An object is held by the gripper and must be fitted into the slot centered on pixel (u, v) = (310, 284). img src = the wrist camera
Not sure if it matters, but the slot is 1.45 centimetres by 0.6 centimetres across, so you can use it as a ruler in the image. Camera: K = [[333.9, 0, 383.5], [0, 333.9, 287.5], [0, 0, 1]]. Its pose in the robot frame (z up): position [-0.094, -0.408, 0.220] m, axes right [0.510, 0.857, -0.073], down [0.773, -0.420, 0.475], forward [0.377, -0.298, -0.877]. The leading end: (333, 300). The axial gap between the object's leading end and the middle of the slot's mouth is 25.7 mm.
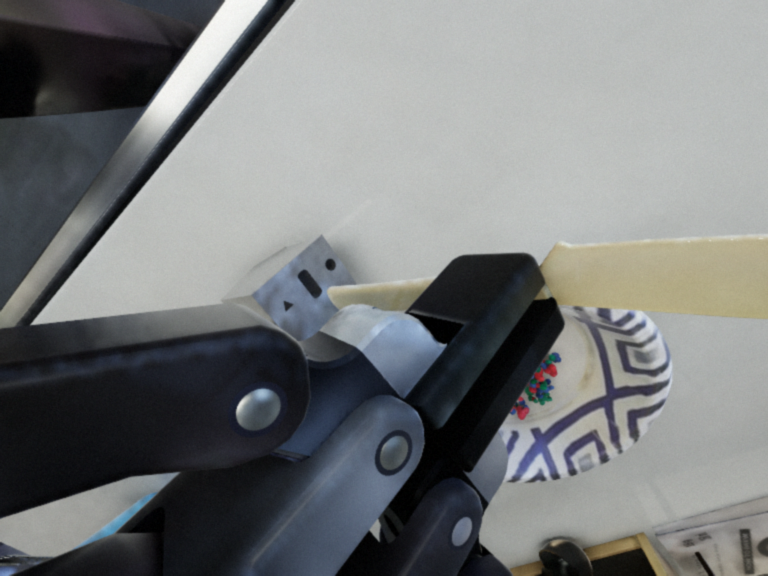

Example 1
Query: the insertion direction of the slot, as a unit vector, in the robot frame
[0.00, -0.82, -0.57]
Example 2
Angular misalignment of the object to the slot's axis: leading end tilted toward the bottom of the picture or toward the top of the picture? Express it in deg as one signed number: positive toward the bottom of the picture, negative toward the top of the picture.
-1.5
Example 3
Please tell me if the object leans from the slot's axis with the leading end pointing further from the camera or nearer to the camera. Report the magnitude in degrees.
Further, 0.9°
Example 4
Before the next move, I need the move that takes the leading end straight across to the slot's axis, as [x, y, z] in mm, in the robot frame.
[-3.9, 5.1, -7.4]
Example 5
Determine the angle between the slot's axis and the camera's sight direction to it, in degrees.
29.9°
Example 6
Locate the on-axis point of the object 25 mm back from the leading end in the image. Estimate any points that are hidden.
(373, 298)
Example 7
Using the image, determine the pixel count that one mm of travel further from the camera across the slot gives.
1.9
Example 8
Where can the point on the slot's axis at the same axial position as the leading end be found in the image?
(342, 278)
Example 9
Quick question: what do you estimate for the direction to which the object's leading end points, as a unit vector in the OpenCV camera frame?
[-0.66, 0.05, 0.75]
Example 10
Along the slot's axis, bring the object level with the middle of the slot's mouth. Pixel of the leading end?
(302, 303)
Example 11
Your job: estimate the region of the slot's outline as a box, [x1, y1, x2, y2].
[298, 269, 321, 298]
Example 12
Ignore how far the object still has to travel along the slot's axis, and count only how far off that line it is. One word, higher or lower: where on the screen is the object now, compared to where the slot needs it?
lower
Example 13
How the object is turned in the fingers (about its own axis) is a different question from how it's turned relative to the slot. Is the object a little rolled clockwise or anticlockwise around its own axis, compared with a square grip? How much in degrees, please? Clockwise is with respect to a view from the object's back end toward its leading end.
Clockwise, 1.0°
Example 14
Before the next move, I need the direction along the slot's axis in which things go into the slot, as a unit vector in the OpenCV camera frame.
[-0.67, 0.08, 0.74]
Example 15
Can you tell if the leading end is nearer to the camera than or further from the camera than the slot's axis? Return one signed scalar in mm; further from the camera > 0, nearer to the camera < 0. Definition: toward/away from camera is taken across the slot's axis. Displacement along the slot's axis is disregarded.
-5.4
